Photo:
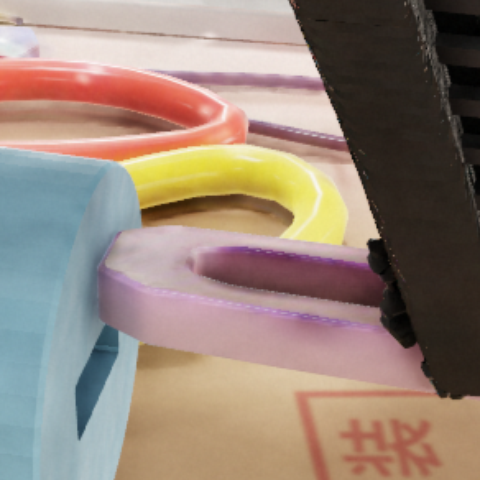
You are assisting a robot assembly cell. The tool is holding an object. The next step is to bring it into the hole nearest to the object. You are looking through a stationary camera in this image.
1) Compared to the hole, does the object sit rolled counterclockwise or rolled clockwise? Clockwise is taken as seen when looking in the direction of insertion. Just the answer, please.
Clockwise
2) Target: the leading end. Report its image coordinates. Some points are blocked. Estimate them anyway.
(106, 274)
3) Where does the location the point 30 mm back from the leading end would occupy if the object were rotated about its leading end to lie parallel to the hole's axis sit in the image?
(365, 308)
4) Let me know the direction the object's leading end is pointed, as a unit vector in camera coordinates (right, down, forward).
[-0.99, -0.14, 0.02]
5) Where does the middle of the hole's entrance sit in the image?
(98, 368)
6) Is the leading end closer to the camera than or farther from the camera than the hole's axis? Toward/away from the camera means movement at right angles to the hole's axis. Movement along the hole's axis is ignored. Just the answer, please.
Closer
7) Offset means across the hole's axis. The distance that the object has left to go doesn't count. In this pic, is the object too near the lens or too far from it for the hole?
Too near
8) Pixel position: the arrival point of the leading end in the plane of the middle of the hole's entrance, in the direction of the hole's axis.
(103, 274)
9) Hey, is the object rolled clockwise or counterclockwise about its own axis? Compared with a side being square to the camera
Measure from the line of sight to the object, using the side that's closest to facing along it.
Counterclockwise
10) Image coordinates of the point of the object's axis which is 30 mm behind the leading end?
(365, 311)
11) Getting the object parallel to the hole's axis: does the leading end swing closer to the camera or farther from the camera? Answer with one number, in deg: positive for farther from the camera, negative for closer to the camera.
1
